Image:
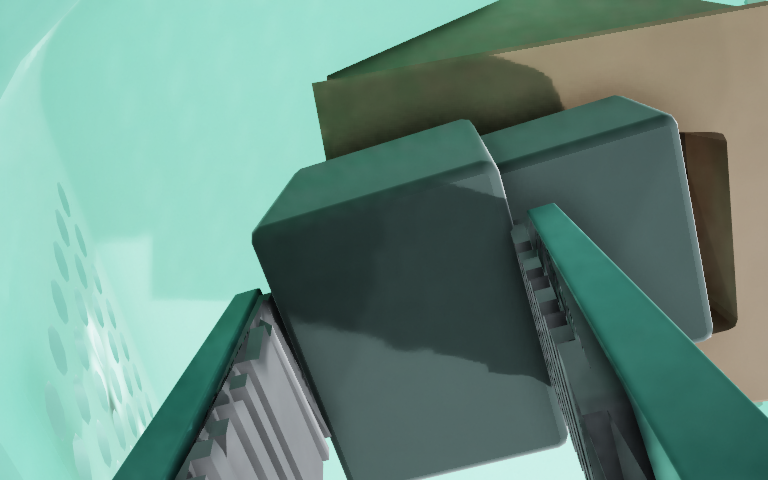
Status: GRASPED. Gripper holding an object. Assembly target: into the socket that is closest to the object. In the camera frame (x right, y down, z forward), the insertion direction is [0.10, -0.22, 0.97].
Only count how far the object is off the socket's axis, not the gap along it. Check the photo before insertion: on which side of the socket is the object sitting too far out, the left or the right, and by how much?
The left, 16.7 mm
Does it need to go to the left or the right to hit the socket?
right
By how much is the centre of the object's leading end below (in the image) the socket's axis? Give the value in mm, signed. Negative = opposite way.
-4.9
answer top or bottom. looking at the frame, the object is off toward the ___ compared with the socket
top
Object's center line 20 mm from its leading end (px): [494, 273]
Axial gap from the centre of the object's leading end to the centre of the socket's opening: 4.6 mm
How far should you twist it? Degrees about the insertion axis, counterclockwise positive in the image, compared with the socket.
-7
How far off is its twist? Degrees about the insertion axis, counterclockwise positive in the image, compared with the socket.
+7
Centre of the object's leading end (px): [481, 234]
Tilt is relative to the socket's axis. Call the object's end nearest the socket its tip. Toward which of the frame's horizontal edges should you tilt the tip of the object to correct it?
Toward the bottom edge
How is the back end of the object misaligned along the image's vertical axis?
Tilted down
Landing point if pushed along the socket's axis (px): [480, 229]
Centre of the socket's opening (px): [563, 255]
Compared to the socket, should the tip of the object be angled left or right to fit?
Right.
